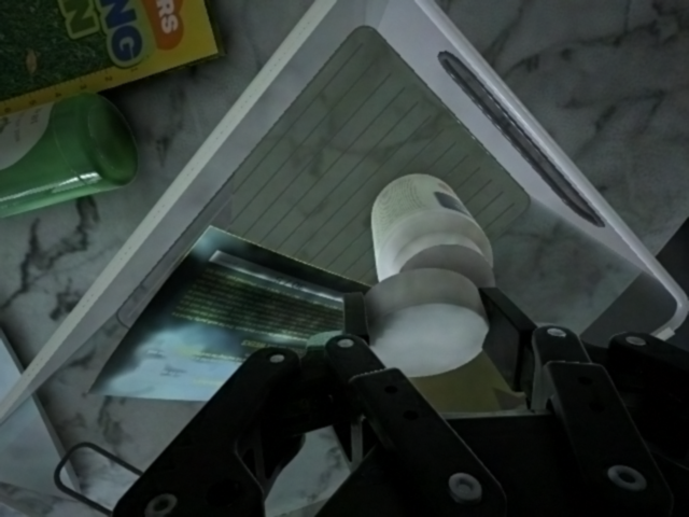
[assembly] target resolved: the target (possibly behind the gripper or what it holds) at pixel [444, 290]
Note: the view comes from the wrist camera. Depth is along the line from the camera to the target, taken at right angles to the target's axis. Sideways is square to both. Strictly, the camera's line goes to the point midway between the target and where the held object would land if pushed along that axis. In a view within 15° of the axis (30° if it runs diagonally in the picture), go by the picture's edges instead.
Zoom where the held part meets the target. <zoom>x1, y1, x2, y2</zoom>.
<zoom>240, 170, 500, 430</zoom>
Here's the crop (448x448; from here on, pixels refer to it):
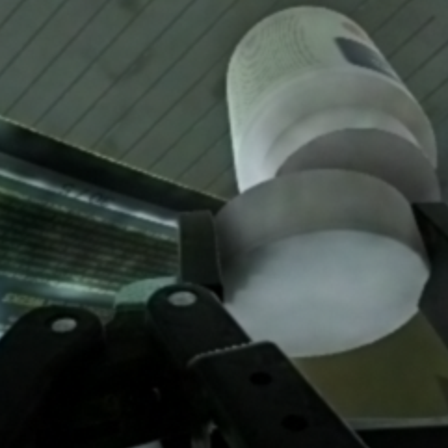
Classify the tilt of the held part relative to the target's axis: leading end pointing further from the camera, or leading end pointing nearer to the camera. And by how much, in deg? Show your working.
If it were straight, the held part would be seen about 32° from end-on
It's seen about 52° from end-on
Its back end leans 52 - 32 = 20° further from the camera, so its leading end points nearer to the camera
Final answer: 20° nearer
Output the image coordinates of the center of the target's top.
[352, 208]
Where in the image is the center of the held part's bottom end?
[307, 241]
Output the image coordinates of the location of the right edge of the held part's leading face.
[413, 215]
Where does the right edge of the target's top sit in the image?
[439, 181]
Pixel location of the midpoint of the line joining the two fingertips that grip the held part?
[307, 244]
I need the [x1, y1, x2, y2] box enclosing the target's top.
[265, 128, 441, 280]
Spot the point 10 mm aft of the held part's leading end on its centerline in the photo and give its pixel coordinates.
[314, 277]
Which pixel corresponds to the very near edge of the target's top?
[328, 131]
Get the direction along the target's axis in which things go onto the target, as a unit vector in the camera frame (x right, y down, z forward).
[0.02, -0.41, 0.91]
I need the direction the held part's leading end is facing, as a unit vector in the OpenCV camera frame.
[-0.04, -0.70, 0.71]
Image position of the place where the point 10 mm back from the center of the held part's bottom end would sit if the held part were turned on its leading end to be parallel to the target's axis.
[313, 265]
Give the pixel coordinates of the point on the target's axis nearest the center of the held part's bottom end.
[360, 229]
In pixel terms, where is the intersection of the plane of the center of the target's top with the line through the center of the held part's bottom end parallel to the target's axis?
[301, 219]
